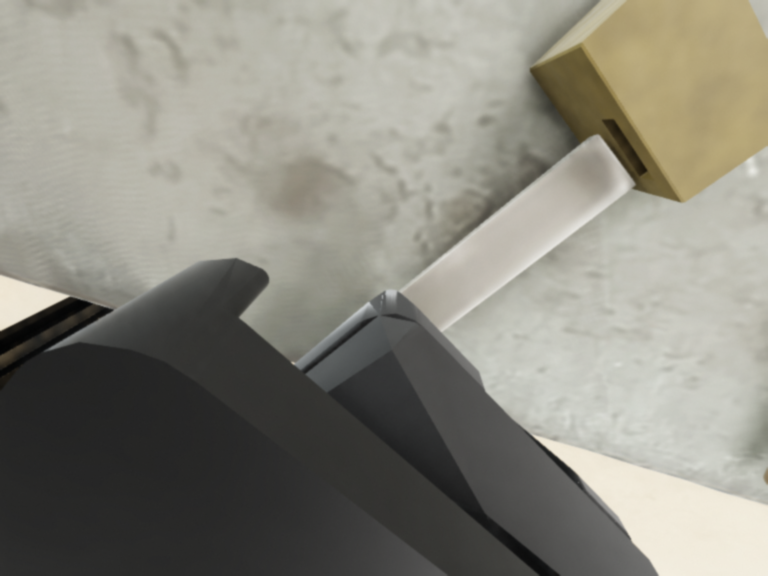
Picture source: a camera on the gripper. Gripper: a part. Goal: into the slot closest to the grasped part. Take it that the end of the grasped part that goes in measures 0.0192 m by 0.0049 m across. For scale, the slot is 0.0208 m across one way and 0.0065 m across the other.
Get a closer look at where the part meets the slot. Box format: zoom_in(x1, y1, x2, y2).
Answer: zoom_in(450, 50, 740, 340)
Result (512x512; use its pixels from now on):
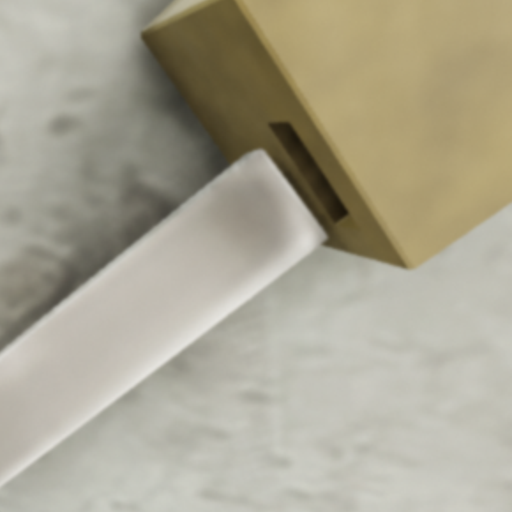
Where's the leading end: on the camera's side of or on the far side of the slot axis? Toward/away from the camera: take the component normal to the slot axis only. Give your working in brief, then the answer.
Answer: Leading end at (290, 193), slot at (314, 176)
Gap along the axis ≈ 1.3 mm
Pushed straight in, it lands at (297, 187)
Its miss has a component of 19.1 px away from the camera
Scale that way ≈ 2.4 px/mm
Offset = 19.1 / 2.4 = 8.0 mm
=> far side
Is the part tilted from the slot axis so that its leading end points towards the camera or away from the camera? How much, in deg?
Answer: away, 3°
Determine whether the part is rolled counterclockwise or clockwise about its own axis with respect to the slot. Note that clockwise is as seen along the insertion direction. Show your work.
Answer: Across its leading end, its midline runs from (256, 147) to (323, 237)
Matched to the slot, that would run from (260, 147) to (319, 236)
So it's rolled about 8° counterclockwise
=> counterclockwise
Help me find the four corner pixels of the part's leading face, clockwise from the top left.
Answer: (250, 149), (263, 145), (331, 237), (316, 237)
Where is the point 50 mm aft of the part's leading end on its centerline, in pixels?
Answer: (47, 384)
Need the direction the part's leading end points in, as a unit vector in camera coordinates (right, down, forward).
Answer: [0.73, -0.62, -0.28]
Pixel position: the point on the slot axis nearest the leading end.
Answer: (306, 182)
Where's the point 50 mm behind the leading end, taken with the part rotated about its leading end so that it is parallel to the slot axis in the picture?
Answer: (47, 382)
